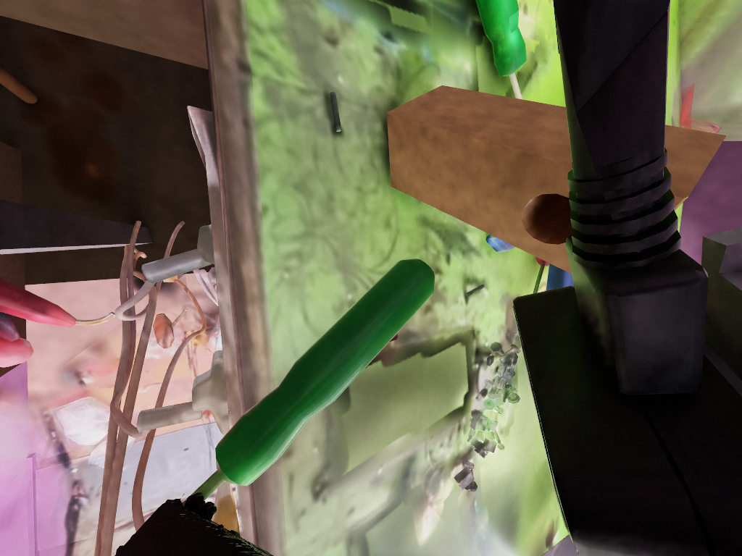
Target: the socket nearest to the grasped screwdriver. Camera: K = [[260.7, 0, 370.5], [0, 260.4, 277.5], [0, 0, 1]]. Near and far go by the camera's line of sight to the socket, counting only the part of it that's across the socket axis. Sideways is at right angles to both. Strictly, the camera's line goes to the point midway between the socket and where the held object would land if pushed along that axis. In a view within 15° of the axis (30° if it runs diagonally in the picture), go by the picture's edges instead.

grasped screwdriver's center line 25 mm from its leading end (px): [375, 317]
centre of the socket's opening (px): [550, 220]
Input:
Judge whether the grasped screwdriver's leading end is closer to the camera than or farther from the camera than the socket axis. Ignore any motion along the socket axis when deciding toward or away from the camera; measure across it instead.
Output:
farther
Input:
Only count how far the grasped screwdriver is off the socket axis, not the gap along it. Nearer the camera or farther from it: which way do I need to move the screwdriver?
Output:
Nearer the camera.
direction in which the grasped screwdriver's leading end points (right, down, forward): [0.70, -0.66, 0.28]
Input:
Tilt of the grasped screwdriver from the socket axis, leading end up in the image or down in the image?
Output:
up
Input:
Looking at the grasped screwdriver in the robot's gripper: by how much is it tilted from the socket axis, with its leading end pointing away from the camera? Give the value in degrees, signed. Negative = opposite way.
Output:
-5.6
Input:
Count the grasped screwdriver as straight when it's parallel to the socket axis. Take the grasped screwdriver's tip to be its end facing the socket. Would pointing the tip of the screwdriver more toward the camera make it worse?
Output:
Yes
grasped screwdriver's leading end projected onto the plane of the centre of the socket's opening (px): [480, 219]
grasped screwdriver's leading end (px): [423, 269]
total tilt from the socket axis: 6.5 degrees
